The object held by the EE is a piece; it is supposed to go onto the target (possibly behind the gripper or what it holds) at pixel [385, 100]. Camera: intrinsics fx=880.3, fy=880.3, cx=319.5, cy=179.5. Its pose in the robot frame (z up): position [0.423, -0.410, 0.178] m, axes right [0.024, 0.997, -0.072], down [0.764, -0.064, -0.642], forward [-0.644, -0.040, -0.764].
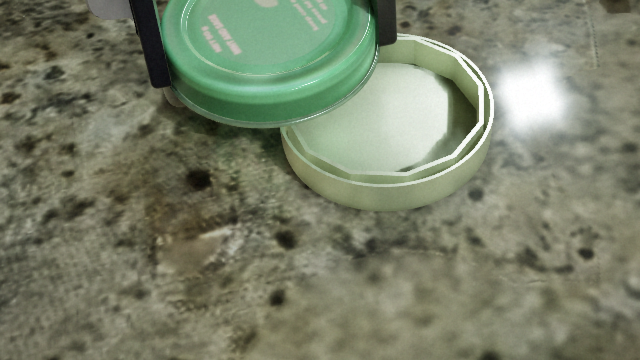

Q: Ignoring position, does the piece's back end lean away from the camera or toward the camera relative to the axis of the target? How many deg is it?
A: 0.9° toward
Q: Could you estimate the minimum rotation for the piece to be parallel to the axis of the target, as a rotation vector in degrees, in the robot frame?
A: [1, -1, 0]
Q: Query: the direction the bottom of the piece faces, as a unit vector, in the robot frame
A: [-0.02, -0.02, -1.00]
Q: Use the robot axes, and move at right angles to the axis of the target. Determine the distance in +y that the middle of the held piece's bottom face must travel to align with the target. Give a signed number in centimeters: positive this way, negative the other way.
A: 3.61
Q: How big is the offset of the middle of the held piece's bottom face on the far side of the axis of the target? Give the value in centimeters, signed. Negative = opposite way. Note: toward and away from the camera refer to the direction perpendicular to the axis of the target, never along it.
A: 2.75
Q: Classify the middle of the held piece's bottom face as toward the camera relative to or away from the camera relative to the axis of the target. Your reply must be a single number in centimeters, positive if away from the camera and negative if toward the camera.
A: 2.75
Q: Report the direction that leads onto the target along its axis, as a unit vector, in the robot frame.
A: [0.00, 0.00, -1.00]
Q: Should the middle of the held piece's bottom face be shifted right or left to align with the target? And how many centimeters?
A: 3.52 cm right
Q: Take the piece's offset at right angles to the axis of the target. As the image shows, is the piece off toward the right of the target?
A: No
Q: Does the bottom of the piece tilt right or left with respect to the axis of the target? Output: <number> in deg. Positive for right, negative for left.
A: -1.0
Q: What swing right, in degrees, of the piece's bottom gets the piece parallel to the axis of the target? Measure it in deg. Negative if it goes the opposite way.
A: 1.0
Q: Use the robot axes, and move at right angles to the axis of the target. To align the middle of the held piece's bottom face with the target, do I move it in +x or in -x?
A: +x
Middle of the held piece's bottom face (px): [271, 49]
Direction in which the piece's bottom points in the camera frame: [0.05, 0.63, 0.77]
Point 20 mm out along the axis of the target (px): [384, 52]
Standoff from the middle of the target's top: 0.14 cm
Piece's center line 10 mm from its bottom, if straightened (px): [267, 26]
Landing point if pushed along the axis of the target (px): [271, 52]
